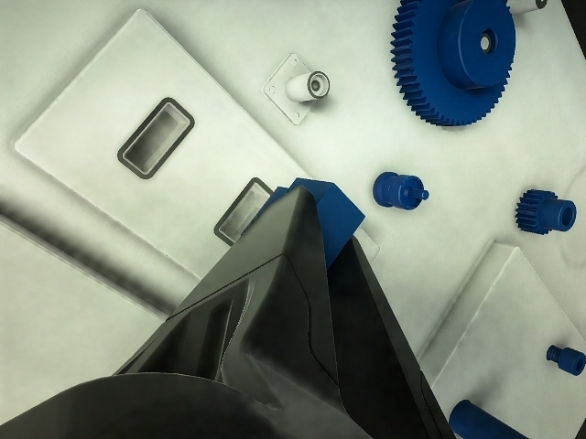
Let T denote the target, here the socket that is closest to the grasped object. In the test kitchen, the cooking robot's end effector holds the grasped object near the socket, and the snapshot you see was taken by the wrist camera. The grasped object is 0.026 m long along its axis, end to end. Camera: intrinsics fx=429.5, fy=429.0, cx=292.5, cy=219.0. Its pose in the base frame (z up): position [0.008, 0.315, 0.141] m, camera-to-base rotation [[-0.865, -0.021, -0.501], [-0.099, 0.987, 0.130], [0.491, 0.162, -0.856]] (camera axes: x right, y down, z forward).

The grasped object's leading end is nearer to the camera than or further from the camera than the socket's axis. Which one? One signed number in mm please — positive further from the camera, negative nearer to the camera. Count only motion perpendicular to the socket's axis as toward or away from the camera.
-5.7
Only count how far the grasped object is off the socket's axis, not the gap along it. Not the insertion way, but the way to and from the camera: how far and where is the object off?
5.7 mm too close to the camera
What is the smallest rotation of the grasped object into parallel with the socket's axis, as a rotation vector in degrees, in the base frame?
[0, 0, 0]
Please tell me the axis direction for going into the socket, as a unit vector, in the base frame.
[0.00, 0.00, -1.00]
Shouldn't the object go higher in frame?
No
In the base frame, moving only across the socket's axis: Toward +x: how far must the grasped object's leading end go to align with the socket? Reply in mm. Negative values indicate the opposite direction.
-5.1
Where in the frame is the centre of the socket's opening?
(249, 215)
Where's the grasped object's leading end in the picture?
(269, 219)
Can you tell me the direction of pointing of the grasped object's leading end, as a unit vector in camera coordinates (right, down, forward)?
[-0.49, -0.15, 0.86]
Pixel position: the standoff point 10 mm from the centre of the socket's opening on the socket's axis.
(262, 221)
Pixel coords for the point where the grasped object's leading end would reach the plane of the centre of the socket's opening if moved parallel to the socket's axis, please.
(235, 206)
